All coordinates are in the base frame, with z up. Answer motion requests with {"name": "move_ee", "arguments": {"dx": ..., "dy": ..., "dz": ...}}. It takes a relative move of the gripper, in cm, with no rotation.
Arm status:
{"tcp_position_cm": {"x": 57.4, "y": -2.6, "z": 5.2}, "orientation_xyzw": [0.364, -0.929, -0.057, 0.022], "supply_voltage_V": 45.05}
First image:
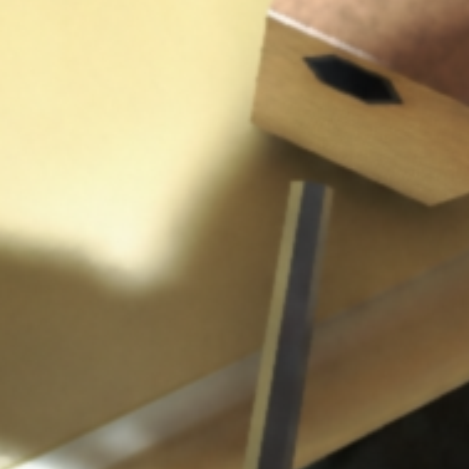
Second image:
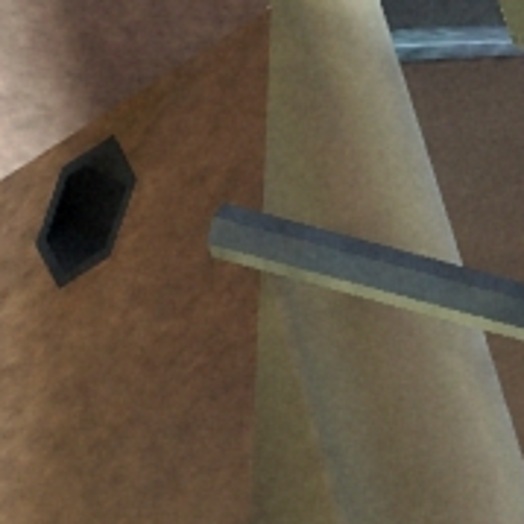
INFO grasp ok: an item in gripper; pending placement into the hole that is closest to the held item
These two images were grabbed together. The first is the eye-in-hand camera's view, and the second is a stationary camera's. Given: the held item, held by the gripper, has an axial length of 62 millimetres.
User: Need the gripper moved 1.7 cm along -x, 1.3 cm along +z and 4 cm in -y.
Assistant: {"name": "move_ee", "arguments": {"dx": -1.7, "dy": -4.0, "dz": 1.3}}

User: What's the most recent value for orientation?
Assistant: [0.364, -0.929, -0.057, 0.022]
